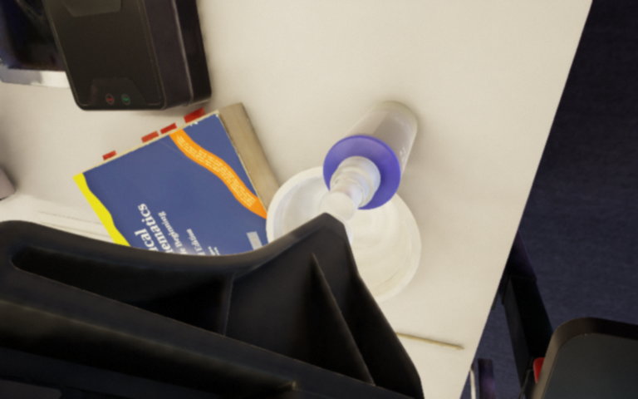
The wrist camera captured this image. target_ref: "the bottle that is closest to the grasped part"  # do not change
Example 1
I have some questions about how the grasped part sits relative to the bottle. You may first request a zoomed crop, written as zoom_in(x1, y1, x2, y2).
zoom_in(280, 180, 380, 280)
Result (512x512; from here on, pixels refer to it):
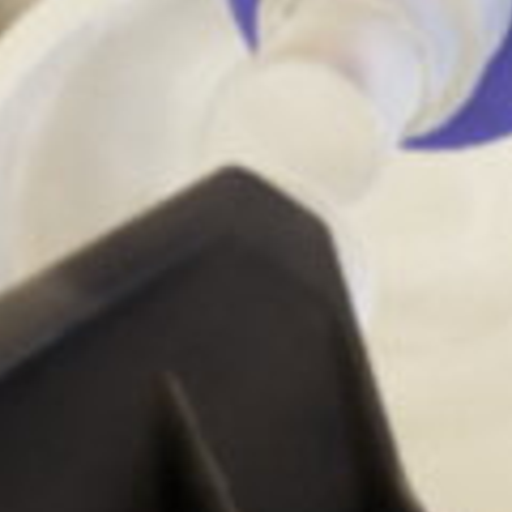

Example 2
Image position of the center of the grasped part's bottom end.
(257, 270)

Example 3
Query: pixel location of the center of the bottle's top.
(302, 141)

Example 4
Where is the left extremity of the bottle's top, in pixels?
(220, 129)

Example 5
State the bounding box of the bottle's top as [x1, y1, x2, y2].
[220, 63, 384, 217]

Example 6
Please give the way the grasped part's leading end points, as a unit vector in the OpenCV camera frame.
[0.31, -0.41, 0.86]

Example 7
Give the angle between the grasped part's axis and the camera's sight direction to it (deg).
34°

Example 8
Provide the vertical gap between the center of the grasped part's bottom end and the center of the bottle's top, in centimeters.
2.2 cm

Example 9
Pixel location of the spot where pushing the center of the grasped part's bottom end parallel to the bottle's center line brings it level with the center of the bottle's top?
(318, 169)

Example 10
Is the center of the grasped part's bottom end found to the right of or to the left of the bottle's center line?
Right

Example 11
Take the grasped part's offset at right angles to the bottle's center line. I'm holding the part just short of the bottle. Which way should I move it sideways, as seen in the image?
Left.

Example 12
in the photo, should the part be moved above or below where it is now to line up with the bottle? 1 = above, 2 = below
1

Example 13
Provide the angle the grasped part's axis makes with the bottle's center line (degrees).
1°
